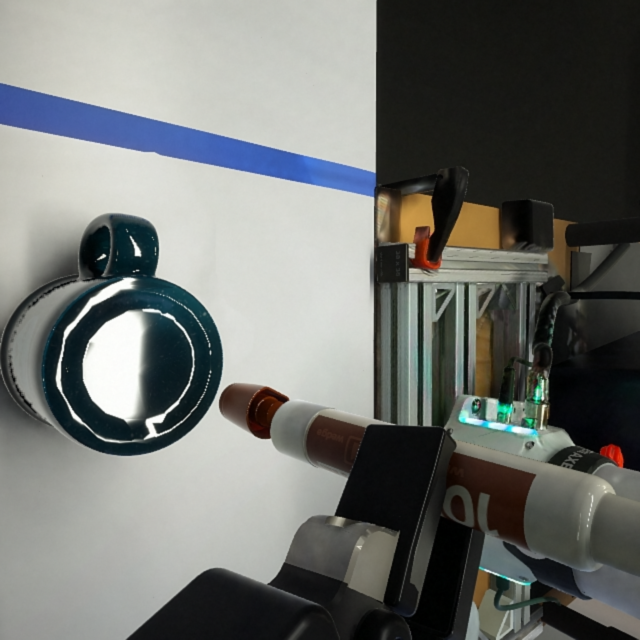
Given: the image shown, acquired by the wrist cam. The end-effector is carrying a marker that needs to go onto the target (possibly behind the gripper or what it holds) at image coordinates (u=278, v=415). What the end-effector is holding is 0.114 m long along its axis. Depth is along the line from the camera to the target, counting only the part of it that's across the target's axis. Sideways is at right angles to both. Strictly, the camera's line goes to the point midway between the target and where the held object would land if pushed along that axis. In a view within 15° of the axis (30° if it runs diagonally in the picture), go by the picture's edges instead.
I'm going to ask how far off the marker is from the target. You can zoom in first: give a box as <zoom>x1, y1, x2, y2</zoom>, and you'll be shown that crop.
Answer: <zoom>230, 340, 390, 500</zoom>
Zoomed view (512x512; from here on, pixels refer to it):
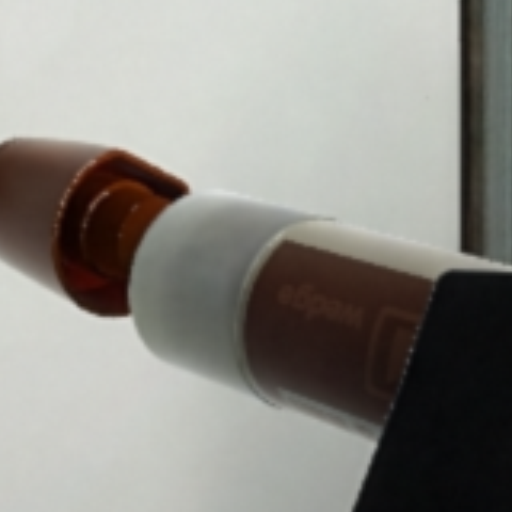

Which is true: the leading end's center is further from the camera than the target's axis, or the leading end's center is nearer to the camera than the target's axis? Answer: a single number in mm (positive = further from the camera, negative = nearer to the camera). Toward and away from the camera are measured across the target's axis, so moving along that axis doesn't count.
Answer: -1.7

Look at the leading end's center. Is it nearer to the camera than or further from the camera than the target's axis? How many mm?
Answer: Nearer, 1.7 mm

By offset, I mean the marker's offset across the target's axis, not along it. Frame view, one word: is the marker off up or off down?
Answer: down

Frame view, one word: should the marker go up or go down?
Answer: up
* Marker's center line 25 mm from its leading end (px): (374, 334)
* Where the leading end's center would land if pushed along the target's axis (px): (135, 256)
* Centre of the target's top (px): (153, 241)
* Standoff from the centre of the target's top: 11.5 mm

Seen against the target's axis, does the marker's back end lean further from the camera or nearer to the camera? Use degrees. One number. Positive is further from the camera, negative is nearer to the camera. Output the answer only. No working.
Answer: 1
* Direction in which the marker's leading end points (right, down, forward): [-0.65, -0.04, 0.76]
